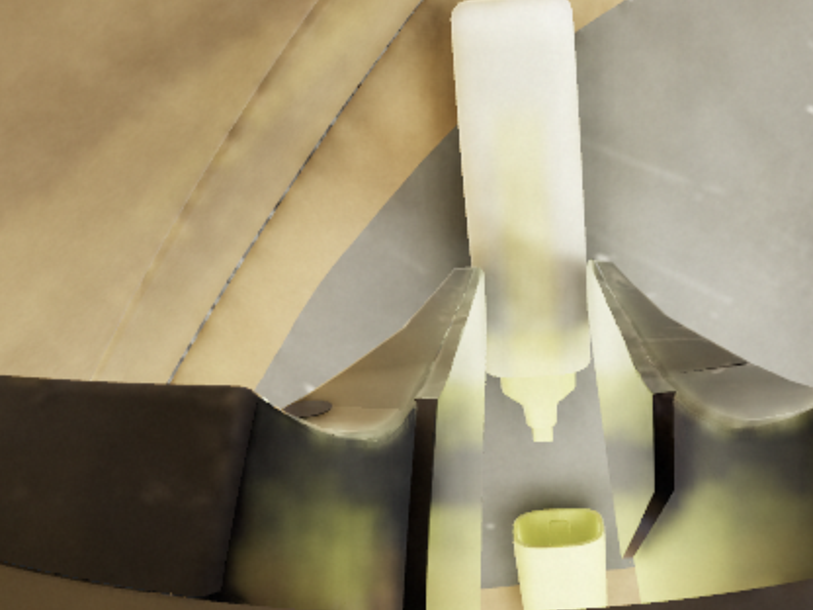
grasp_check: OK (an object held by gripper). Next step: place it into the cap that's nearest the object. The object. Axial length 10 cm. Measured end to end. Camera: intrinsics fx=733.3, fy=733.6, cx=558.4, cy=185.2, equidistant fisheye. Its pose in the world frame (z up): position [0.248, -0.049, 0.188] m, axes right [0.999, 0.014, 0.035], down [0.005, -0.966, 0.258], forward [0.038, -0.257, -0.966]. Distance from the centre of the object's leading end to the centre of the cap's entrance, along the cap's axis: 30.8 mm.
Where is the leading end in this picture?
(543, 440)

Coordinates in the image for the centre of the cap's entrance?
(558, 527)

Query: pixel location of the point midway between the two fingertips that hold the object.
(529, 259)

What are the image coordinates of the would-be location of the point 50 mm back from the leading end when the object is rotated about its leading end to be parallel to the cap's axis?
(525, 240)

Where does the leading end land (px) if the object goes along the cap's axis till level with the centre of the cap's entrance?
(552, 535)

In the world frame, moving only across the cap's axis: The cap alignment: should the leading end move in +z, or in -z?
-z

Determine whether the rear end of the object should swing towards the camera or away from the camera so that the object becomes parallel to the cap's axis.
away

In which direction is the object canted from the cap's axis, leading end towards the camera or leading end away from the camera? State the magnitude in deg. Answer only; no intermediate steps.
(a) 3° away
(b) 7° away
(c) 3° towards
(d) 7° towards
a

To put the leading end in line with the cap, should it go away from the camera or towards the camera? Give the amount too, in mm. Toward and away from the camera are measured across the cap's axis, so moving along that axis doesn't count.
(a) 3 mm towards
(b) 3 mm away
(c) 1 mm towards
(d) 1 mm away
b

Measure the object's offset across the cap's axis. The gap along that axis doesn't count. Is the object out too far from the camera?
No

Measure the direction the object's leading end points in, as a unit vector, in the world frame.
[0.07, -1.00, -0.05]

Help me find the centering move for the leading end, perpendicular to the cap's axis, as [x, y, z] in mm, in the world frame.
[1.6, 0.1, -2.9]

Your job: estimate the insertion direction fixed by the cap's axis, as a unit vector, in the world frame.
[0.08, -1.00, 0.00]
